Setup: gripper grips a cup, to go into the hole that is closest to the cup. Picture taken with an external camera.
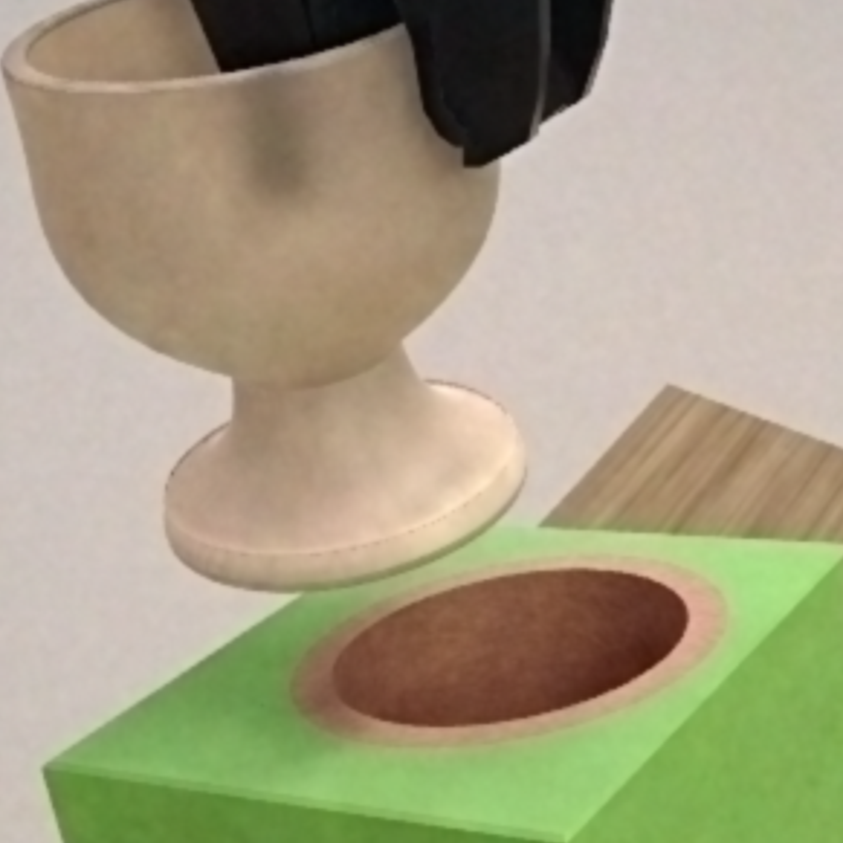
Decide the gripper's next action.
Tilt the cup's tail end 10° to the far side, pivoting on its leading end. Shift the cup 15.0 mm right and 3.6 mm to the near side. Then slide it straight in.
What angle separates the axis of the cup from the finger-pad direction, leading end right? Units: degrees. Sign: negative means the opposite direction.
+1
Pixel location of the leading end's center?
(349, 493)
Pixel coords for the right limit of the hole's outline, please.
(685, 603)
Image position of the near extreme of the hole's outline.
(532, 716)
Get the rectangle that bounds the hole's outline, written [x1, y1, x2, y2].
[331, 569, 688, 726]
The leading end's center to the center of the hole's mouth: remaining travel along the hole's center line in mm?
21.0 mm
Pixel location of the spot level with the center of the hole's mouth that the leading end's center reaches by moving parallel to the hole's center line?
(384, 655)
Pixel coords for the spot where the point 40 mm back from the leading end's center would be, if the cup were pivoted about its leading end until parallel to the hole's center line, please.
(275, 152)
